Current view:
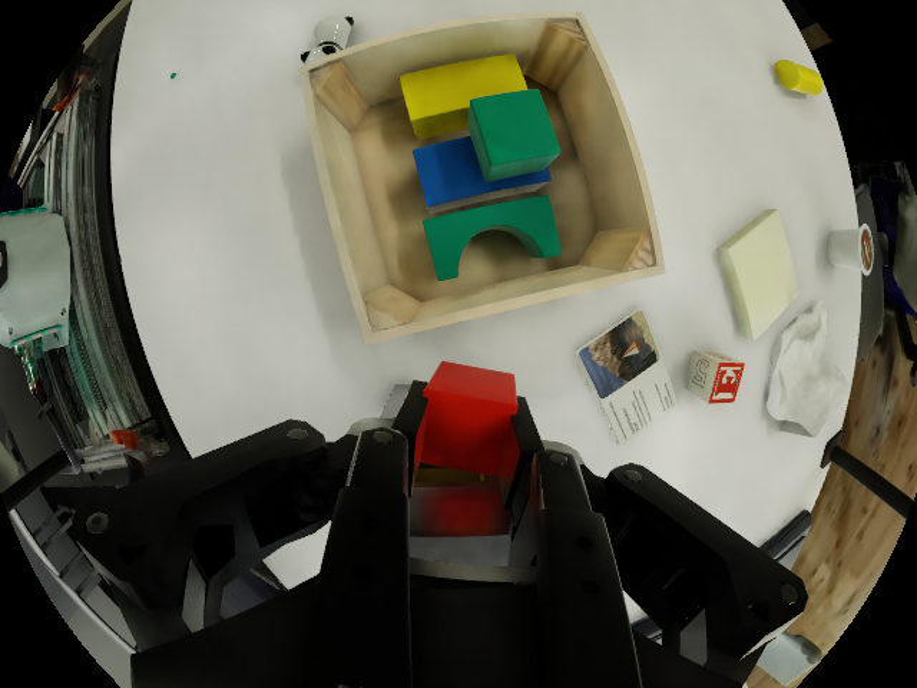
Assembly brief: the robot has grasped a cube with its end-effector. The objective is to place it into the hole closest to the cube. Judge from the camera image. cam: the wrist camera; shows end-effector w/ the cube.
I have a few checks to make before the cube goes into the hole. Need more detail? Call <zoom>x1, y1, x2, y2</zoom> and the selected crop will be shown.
<zoom>330, 300, 570, 540</zoom>
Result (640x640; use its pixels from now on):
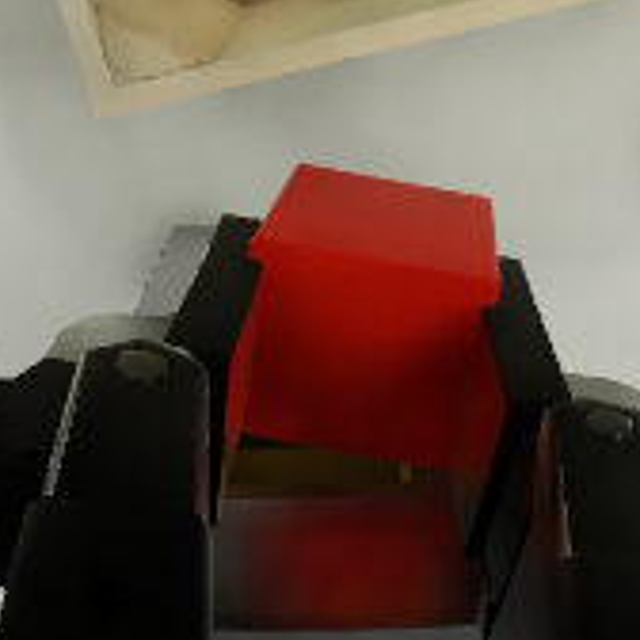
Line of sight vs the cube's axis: 57°
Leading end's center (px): (353, 394)
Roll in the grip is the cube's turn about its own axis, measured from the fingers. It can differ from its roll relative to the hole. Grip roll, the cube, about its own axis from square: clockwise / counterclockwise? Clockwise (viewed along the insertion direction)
Clockwise
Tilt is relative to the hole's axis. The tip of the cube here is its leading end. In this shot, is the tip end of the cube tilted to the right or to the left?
It's tilted to the left.
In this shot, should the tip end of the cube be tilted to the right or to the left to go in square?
It should be tilted to the right.
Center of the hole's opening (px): (301, 419)
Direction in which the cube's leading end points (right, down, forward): [-0.15, 0.95, 0.26]
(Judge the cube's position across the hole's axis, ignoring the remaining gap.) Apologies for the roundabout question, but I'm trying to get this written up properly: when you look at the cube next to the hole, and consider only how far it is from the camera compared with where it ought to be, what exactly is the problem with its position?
It's too close to the camera
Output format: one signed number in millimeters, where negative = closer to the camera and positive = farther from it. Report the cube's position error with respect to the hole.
-2.0
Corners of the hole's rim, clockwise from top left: (213, 365), (398, 362), (412, 483), (183, 484)
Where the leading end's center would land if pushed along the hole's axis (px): (354, 425)
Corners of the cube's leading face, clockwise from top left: (274, 326), (456, 361), (453, 475), (228, 432)
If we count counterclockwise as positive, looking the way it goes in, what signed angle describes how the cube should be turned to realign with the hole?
7°
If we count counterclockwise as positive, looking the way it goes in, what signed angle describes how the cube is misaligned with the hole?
-7°
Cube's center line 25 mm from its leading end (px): (383, 237)
